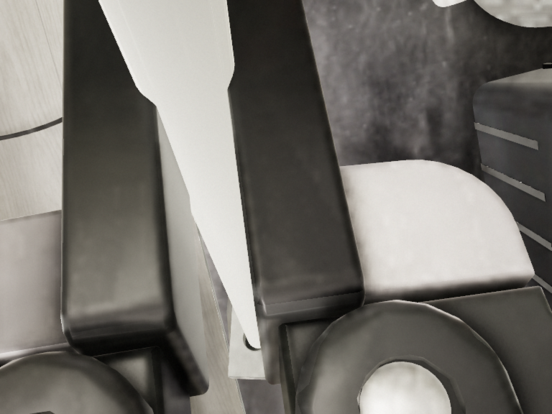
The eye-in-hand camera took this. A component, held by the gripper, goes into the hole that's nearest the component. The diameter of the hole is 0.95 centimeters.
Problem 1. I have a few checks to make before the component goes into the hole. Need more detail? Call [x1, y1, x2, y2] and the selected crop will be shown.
[200, 290, 300, 390]
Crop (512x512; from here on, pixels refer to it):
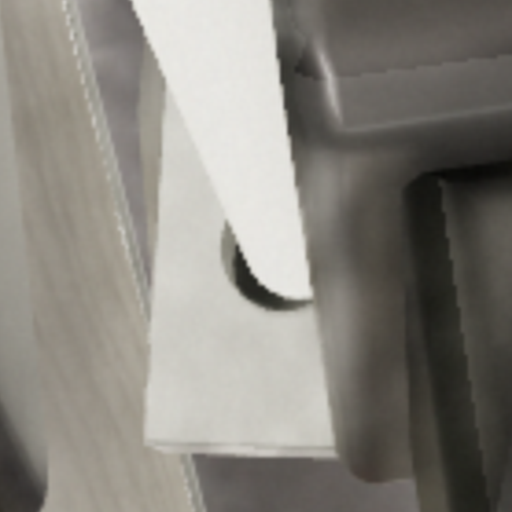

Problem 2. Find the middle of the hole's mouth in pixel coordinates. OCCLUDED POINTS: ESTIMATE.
(283, 246)

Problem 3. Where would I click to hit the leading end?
(299, 241)

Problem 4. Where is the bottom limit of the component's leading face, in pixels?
(298, 298)

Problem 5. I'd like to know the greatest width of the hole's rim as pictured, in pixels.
128

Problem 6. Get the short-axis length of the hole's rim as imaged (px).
125

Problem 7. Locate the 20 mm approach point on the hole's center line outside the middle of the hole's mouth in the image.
(268, 219)

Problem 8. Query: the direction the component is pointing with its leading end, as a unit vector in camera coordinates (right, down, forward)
[0.00, 0.31, 0.95]

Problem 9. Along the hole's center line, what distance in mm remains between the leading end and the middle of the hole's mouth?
Hard to tell when looking along the axis: about 10 to 35 mm. A look from the side would help.

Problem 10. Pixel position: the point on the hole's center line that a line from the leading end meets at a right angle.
(271, 224)

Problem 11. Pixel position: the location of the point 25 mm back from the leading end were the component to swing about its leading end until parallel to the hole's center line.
(279, 202)

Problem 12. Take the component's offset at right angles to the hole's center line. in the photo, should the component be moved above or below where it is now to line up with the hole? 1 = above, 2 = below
1

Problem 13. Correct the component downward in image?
No

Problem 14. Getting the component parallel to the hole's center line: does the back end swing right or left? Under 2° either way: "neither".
neither

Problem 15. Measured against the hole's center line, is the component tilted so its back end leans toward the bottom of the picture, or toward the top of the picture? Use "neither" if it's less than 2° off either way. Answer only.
neither

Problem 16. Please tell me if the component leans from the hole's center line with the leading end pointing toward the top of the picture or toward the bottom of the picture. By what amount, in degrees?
0.8° down

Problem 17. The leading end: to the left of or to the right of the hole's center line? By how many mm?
2.0 mm right

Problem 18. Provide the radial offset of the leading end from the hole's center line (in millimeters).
2.3

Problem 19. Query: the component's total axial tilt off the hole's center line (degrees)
1.3
